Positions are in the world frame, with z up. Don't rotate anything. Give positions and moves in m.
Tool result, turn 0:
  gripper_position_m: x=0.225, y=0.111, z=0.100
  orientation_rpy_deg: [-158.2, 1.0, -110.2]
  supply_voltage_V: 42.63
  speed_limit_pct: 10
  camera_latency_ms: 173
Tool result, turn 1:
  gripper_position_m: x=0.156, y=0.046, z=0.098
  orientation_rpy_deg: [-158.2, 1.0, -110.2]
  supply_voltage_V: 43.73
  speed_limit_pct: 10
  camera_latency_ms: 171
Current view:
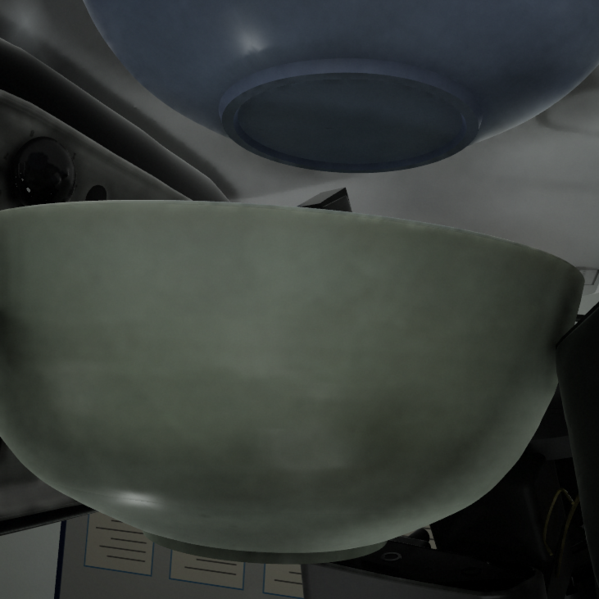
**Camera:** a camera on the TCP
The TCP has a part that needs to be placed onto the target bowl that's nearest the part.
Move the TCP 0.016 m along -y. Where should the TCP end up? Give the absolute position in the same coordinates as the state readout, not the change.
x=0.156, y=0.030, z=0.098
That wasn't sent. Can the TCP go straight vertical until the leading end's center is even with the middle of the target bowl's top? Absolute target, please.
x=0.156, y=0.046, z=0.070
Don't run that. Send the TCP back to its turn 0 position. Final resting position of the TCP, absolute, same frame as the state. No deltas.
x=0.225, y=0.111, z=0.100
